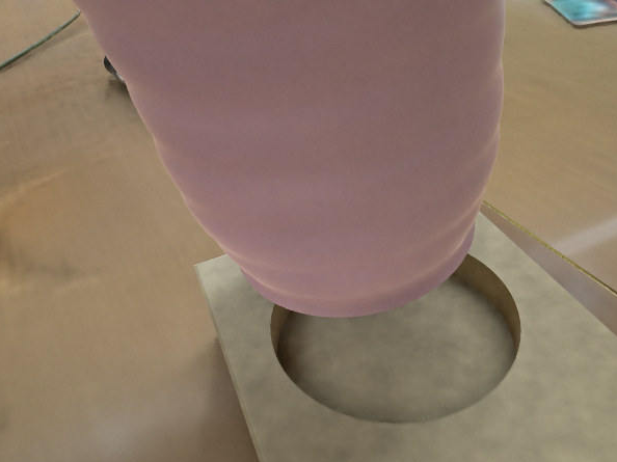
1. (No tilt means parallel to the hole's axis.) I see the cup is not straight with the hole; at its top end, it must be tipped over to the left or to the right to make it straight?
It must be tipped to the right.
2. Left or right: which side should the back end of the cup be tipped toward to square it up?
Right
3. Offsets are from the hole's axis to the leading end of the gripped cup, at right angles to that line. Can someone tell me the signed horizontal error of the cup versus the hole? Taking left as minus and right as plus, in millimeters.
-9 mm
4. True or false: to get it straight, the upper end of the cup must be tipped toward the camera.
False
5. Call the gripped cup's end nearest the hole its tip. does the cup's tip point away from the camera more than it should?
yes
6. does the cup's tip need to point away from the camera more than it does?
no
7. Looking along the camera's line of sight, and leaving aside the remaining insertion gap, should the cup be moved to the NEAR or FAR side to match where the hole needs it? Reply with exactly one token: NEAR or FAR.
NEAR
